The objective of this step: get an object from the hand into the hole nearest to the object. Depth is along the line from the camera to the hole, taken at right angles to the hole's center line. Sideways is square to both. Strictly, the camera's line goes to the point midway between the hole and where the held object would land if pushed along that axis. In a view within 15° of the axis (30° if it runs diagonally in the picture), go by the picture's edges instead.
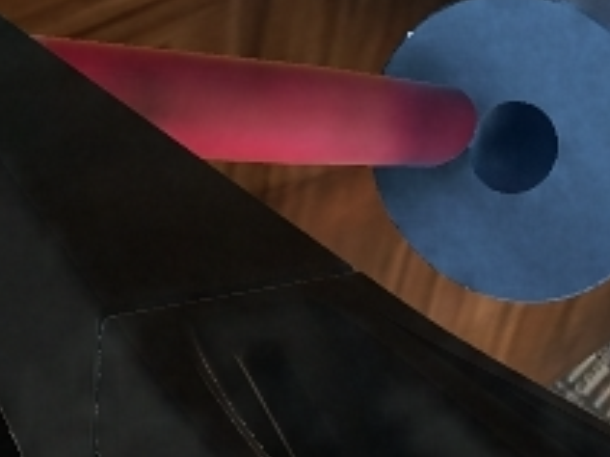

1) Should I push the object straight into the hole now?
No. Swing the object's back end 16° down in the image and 6° toward the camera, pivoting on its leading end. Move the object 5 mm down in the image and 4 mm toward the camera. Then slide it straight in.
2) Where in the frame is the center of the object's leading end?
(452, 123)
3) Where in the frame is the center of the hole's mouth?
(513, 147)
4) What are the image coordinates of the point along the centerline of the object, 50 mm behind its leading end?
(161, 98)
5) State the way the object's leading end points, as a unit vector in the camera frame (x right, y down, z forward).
[0.60, 0.15, 0.79]
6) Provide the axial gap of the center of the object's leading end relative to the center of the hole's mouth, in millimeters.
2 mm
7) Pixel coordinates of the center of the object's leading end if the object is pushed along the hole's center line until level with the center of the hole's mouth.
(457, 121)
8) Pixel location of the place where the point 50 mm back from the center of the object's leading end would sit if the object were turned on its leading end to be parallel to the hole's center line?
(267, 216)
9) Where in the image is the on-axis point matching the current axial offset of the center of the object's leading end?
(508, 150)
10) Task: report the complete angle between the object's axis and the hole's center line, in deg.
17°
